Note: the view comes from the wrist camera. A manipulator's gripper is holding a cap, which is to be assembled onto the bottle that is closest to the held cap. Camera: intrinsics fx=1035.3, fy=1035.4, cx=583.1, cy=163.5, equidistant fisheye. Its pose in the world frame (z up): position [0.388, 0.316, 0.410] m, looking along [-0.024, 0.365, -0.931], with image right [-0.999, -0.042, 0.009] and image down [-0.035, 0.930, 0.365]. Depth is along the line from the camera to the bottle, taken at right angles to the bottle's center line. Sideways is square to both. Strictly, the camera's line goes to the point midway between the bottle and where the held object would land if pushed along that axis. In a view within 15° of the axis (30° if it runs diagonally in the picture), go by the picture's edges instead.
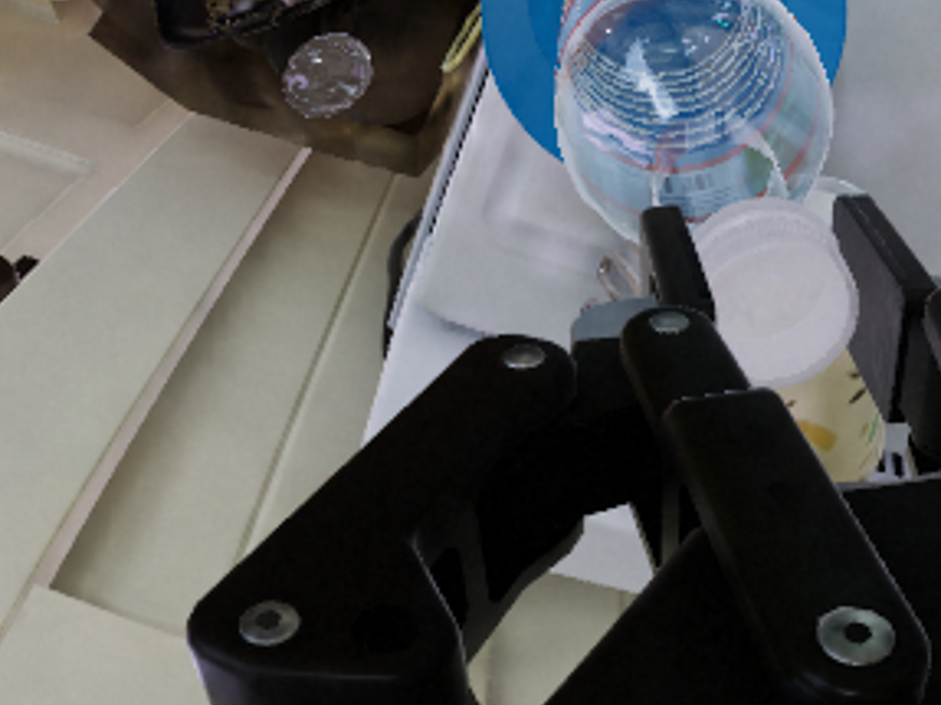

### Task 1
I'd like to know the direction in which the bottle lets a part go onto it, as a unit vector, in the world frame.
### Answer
[0.00, 0.00, -1.00]
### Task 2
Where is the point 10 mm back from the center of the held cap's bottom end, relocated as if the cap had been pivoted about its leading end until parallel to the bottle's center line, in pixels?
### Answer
(768, 305)
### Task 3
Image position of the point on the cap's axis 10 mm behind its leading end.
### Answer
(770, 305)
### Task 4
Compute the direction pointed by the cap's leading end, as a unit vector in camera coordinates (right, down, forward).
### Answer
[-0.04, -0.36, 0.93]
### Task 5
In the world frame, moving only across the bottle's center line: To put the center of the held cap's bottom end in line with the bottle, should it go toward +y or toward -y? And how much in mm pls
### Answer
3.8 mm -y
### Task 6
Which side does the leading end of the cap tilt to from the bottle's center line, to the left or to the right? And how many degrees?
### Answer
2 deg left
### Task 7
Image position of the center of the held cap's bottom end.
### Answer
(758, 276)
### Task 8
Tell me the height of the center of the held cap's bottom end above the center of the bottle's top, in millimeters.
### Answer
20.5
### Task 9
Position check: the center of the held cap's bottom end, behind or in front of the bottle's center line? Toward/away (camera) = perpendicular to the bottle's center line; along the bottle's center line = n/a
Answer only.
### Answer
behind
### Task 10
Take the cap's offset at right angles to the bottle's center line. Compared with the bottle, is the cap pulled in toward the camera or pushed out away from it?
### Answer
Pushed out
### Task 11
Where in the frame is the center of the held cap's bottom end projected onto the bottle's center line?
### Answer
(738, 255)
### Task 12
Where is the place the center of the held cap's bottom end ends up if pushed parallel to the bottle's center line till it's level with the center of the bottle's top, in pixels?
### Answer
(740, 224)
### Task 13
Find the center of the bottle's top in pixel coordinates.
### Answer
(722, 204)
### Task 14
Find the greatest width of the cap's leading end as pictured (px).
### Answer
171
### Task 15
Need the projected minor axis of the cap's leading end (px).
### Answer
148
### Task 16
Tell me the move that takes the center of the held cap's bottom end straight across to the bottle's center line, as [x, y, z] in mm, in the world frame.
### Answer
[3.8, -3.8, 0.0]
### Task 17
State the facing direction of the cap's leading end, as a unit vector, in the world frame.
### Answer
[0.03, 0.01, -1.00]
